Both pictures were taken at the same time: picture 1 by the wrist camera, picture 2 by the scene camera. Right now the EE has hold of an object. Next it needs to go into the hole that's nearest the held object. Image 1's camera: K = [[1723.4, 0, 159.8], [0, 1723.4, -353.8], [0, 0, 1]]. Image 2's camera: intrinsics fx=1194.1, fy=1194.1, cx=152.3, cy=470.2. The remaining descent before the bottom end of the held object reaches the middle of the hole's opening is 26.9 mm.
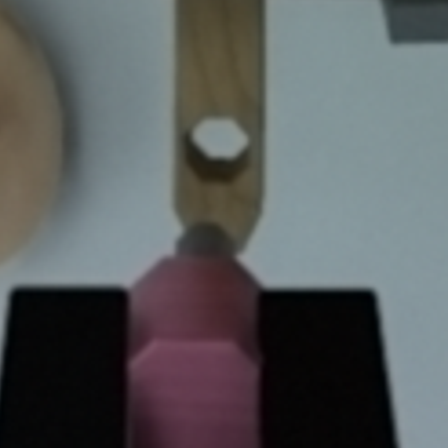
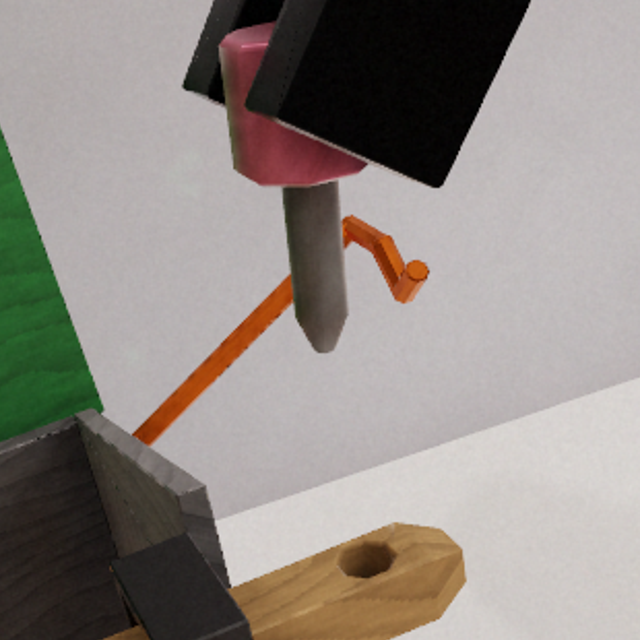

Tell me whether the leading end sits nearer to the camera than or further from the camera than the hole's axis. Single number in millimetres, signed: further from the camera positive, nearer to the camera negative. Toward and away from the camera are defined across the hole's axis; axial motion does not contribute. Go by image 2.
+0.5
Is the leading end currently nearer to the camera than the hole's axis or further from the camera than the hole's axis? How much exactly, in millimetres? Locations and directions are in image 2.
0.5 mm further
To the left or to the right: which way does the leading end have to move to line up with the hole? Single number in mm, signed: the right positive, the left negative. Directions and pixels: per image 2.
+0.4
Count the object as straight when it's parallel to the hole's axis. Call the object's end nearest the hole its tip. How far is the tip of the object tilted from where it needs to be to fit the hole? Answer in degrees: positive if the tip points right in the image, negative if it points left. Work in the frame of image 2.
-4°
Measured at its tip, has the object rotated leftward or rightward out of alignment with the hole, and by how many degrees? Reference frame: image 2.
Leftward, 4°
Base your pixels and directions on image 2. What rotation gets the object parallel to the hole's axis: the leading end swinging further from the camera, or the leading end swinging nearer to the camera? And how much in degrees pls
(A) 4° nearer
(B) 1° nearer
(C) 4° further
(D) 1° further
C
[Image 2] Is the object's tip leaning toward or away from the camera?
It's leaning toward the camera.
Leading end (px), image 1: [207, 233]
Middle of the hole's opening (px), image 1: [218, 150]
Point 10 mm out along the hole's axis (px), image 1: [212, 178]
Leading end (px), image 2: [325, 350]
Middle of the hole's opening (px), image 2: [365, 558]
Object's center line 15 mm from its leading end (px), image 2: [312, 208]
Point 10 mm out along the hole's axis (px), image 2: [353, 487]
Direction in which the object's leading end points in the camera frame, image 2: [0.15, 0.87, 0.48]
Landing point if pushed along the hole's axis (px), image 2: [361, 556]
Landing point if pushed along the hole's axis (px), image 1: [223, 148]
